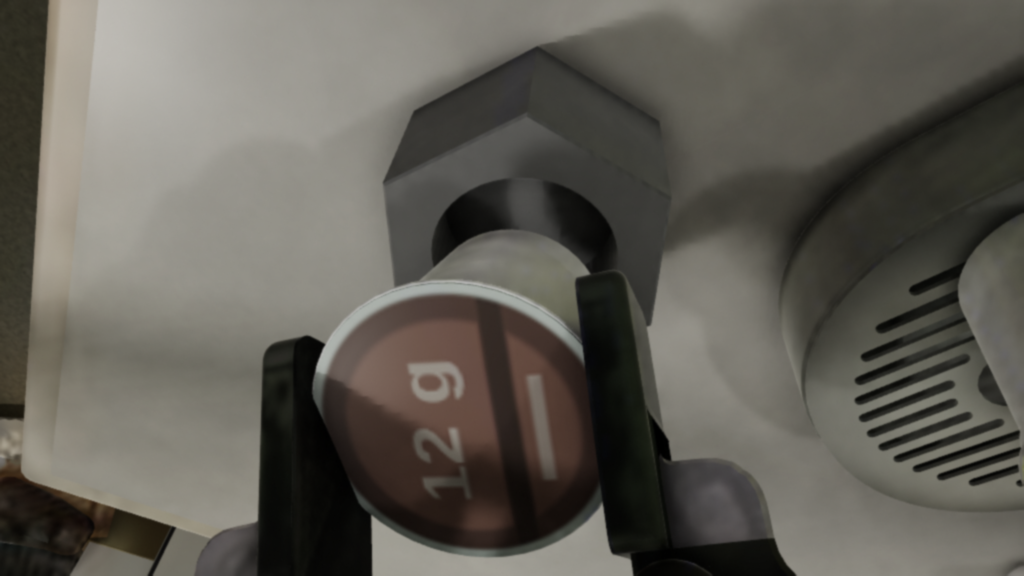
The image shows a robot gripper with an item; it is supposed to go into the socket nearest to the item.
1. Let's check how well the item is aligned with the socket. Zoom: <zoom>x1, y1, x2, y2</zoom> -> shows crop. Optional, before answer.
<zoom>210, 6, 780, 576</zoom>
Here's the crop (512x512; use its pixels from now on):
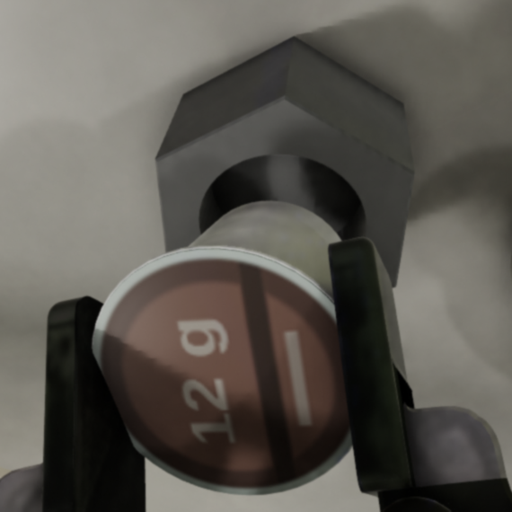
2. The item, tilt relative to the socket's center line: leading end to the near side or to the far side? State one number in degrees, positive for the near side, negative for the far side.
-15
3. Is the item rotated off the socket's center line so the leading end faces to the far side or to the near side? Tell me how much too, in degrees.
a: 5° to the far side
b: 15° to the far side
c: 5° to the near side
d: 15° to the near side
b
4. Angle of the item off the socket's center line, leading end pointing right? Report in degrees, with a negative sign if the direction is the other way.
8
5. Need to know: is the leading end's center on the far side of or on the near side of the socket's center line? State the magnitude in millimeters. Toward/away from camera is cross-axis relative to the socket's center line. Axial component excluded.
6 mm to the far side
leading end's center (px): (274, 274)
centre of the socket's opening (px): (281, 227)
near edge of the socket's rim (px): (290, 154)
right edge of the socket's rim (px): (365, 237)
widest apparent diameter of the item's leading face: 157 px
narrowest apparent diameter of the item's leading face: 141 px
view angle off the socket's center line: 36°
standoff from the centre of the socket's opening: 10 mm
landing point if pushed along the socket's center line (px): (278, 247)
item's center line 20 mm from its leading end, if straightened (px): (267, 336)
